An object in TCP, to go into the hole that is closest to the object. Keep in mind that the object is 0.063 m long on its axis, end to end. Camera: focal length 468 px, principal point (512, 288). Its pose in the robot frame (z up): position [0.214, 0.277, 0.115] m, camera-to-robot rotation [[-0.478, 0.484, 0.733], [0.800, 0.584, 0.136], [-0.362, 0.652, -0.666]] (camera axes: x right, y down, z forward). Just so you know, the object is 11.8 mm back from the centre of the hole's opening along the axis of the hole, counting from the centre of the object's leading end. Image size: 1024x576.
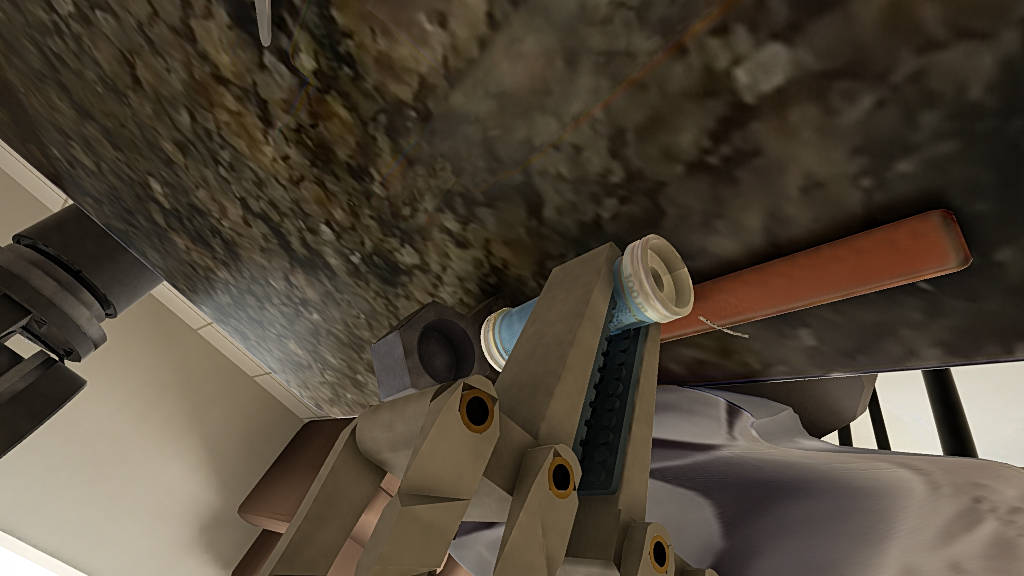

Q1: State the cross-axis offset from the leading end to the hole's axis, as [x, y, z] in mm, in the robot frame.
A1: [-2.4, -11.0, 9.0]
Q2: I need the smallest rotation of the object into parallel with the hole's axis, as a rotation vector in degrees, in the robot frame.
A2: [0, 0, 1]
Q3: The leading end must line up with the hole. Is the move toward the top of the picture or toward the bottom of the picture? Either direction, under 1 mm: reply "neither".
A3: Up
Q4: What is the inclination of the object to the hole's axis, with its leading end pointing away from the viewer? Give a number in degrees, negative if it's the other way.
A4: 0
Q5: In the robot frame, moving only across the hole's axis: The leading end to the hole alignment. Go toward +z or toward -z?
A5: +z
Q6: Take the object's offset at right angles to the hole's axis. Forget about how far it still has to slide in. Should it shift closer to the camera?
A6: Yes
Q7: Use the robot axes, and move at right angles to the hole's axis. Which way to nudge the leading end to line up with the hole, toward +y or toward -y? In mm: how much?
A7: -y, 11.0 mm
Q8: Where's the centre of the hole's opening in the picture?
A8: (446, 351)
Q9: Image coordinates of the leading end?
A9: (504, 343)
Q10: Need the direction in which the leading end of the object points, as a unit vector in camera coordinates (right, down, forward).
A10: [-0.64, 0.34, 0.68]
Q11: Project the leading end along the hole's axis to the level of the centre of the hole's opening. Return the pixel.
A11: (482, 352)
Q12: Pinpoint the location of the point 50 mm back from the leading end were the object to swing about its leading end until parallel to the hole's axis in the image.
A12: (631, 289)
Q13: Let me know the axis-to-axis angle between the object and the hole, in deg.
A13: 1°
